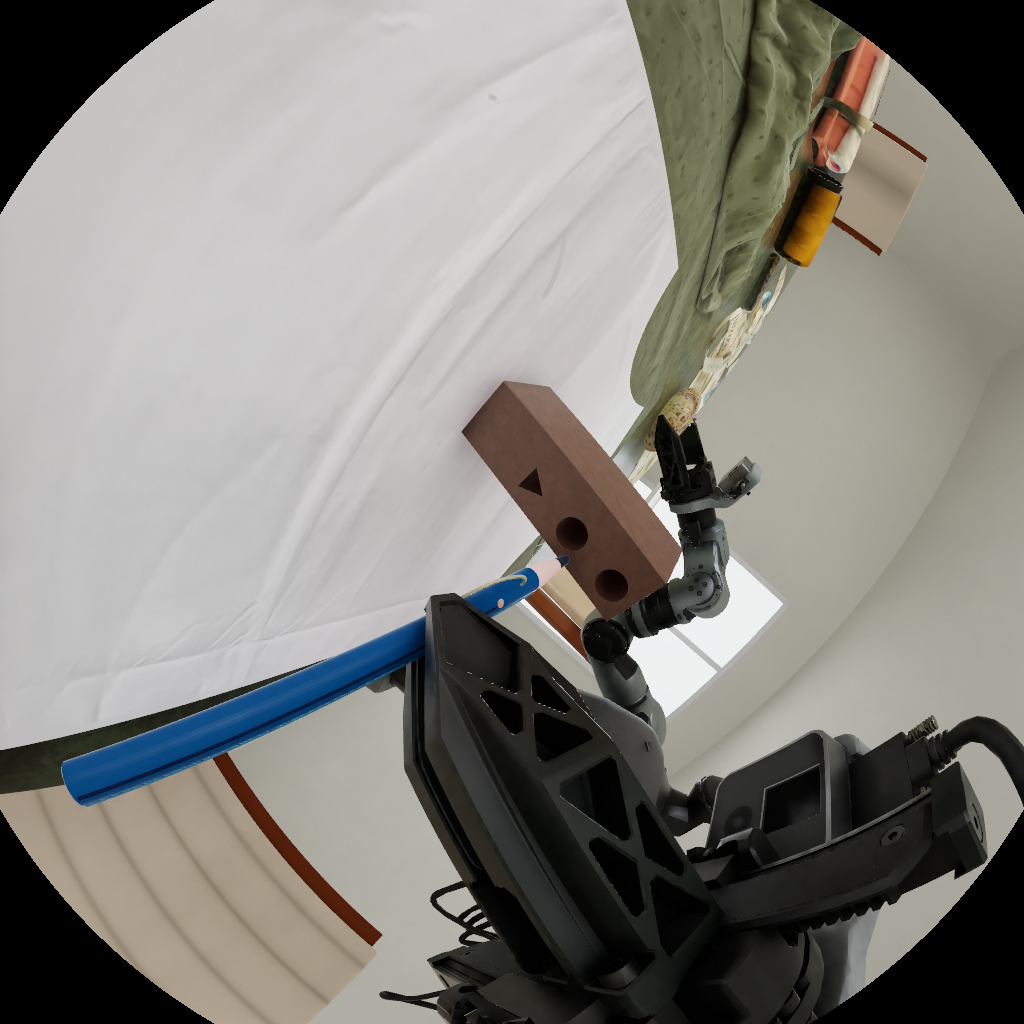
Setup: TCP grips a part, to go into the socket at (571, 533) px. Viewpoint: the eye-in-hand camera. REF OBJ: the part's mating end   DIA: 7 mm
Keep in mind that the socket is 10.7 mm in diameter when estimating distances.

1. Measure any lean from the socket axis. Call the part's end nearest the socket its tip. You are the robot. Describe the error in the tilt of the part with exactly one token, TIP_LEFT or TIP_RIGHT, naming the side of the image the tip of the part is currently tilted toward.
TIP_RIGHT

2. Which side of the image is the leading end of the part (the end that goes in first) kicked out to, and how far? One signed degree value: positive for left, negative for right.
-6°

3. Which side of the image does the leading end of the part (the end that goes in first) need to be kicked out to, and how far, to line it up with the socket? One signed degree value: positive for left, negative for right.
6°

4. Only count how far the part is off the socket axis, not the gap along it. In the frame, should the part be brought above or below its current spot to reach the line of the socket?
Above

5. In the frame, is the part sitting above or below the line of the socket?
Below

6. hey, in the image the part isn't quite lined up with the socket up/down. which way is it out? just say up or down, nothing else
down
